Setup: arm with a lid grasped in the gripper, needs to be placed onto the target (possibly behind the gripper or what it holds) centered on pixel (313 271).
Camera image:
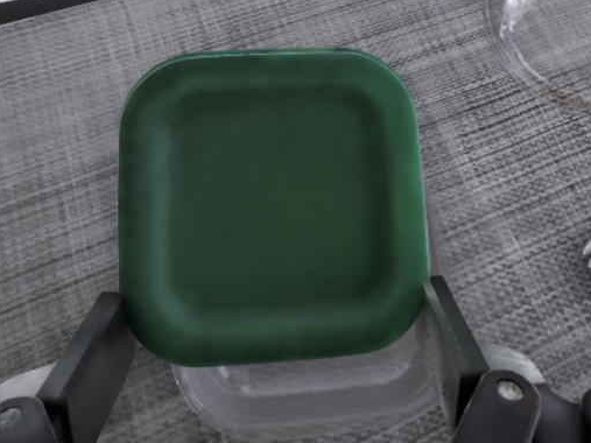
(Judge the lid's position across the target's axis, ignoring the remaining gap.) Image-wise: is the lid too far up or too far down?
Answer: Too far up
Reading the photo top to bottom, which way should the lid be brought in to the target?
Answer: Toward the bottom
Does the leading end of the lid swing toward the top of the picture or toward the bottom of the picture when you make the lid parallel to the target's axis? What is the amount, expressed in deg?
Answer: Down, 13.5°
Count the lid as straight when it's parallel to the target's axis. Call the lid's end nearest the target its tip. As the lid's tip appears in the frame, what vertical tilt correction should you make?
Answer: Tip tilted down
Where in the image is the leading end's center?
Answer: [275, 195]
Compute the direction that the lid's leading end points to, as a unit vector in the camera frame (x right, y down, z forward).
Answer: [-0.08, 0.13, 0.99]
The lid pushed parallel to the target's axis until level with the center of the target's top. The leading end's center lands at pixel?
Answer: [276, 204]
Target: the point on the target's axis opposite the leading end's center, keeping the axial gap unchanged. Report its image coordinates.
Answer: [315, 269]
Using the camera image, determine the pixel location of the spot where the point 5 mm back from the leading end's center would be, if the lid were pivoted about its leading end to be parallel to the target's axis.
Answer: [274, 192]
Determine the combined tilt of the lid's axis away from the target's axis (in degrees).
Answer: 13.5°
